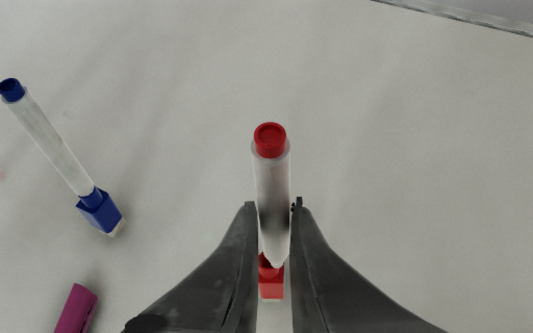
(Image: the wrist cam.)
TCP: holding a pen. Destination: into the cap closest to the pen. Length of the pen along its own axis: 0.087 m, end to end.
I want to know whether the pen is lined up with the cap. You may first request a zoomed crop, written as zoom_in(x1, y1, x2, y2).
zoom_in(220, 223, 330, 333)
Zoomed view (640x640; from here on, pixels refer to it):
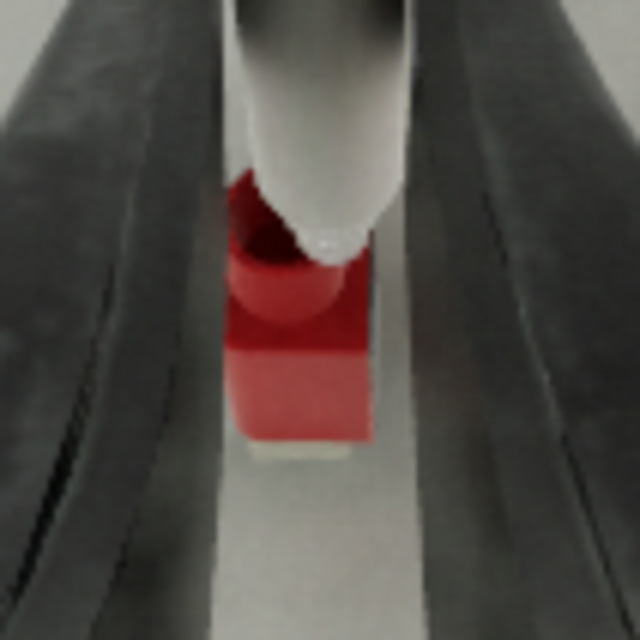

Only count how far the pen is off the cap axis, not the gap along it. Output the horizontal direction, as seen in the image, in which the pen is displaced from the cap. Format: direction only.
right

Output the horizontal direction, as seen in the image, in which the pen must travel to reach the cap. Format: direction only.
left

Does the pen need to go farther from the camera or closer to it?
Farther from the camera, by 9.1 mm.

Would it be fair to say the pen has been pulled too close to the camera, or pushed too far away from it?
pulled

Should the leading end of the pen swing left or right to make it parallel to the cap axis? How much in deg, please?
0 deg
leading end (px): (333, 249)
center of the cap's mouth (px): (280, 216)
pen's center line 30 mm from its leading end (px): (323, 67)
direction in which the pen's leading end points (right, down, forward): [0.04, 0.53, 0.85]
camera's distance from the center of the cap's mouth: 20.3 cm
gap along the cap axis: 16.0 mm
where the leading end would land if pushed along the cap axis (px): (340, 331)
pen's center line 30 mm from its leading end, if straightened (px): (318, 58)
